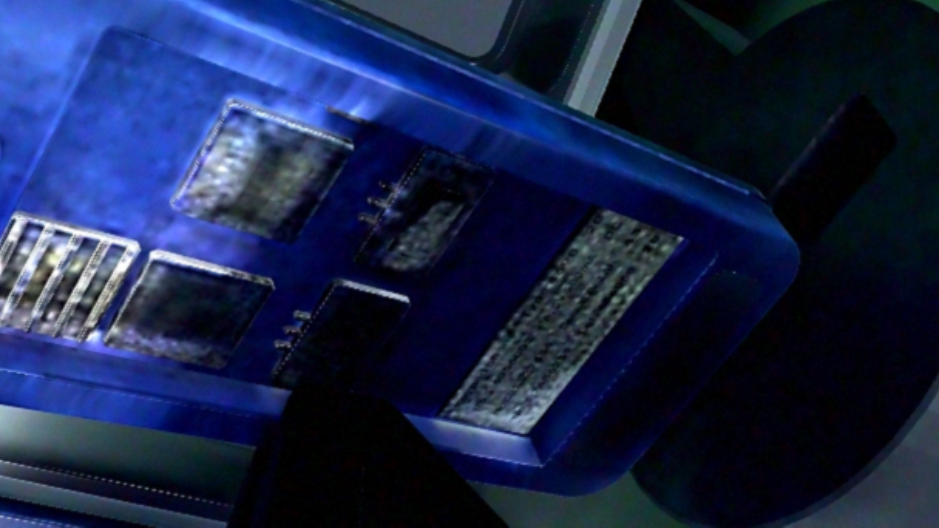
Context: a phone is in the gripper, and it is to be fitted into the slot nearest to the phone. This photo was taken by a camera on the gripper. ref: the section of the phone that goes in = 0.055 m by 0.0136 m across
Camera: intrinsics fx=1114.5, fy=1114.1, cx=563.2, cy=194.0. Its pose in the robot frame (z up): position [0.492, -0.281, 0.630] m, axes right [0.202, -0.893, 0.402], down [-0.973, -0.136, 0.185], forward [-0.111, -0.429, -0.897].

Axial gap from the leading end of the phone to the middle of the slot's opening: 10.1 mm
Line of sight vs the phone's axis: 46 degrees
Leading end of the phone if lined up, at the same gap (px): x=715, y=227
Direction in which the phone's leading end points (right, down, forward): [0.76, 0.28, 0.58]
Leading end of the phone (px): x=689, y=355
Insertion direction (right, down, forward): [0.82, 0.35, 0.44]
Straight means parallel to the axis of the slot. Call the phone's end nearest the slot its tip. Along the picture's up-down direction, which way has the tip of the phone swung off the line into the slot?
Upward
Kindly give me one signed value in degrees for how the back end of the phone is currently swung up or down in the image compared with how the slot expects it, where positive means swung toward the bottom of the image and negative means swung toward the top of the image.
+3°
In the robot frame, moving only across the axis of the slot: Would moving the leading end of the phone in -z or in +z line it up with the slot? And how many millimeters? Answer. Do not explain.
-z, 7.4 mm
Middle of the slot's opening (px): x=763, y=248
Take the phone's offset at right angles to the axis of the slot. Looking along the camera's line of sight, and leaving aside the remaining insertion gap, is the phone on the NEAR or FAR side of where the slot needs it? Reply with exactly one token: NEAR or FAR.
NEAR
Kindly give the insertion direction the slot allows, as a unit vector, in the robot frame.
[-0.23, -0.97, 0.00]
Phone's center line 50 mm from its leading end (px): x=411, y=276
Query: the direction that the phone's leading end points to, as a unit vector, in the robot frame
[-0.18, -0.97, -0.16]
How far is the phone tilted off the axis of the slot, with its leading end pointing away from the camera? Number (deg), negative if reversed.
9
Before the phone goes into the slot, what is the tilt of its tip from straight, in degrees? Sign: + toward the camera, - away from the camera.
-9°
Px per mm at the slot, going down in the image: 6.2
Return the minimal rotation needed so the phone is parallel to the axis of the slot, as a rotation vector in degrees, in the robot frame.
[-9, 2, -2]
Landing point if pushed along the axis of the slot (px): x=740, y=374
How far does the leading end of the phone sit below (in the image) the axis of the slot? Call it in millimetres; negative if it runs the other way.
19.8
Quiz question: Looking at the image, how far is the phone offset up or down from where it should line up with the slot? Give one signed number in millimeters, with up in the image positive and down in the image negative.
-19.8 mm
